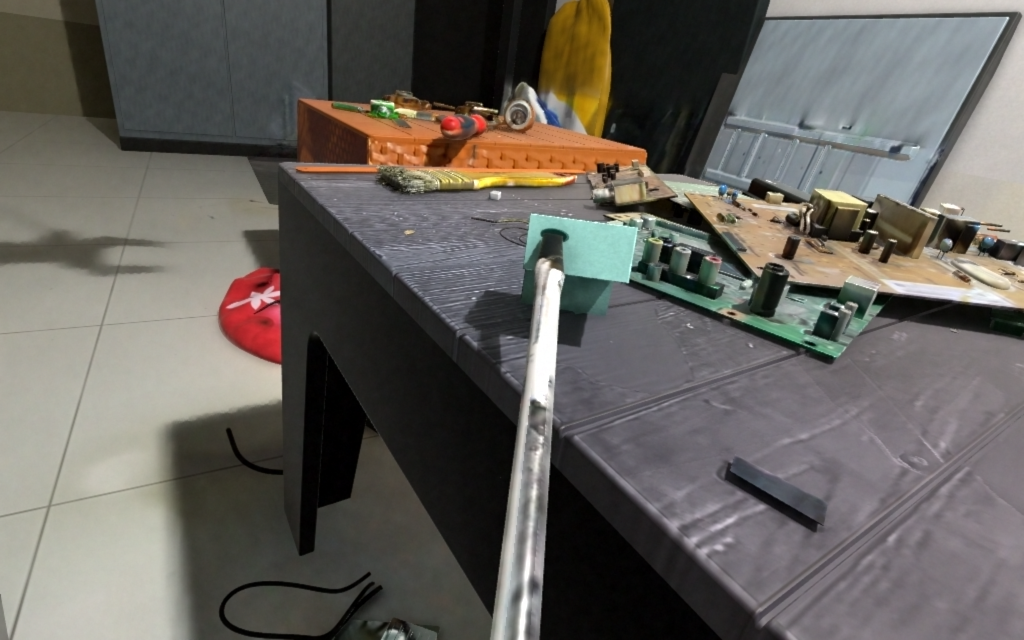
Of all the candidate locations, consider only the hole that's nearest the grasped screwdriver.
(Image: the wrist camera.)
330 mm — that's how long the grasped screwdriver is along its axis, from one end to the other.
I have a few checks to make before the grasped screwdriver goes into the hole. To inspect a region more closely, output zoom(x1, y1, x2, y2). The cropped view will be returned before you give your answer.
zoom(500, 200, 600, 300)
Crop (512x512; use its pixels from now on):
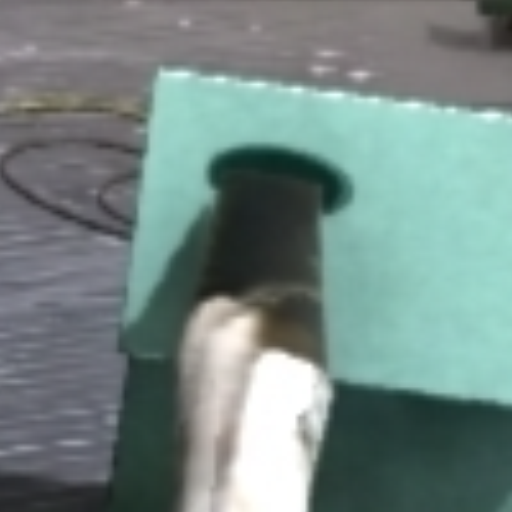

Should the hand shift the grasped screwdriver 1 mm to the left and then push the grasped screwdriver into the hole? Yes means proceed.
No. That move goes the wrong way. Swing the grasped screwdriver's tail end 3° to the right and 28° toward the top of the picture, pivoting on its leading end. Shift the grasped screwdriver 1 mm to the right. Then push it straight in.

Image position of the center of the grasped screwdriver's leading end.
(270, 178)

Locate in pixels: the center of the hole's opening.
(279, 181)

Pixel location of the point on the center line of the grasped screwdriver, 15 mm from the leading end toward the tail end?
(259, 298)

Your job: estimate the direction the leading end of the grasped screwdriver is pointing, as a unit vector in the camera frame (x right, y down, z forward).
[0.11, -0.61, 0.79]

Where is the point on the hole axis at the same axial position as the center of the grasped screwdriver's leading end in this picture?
(279, 181)

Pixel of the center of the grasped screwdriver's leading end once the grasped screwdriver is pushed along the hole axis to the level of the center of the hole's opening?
(270, 178)
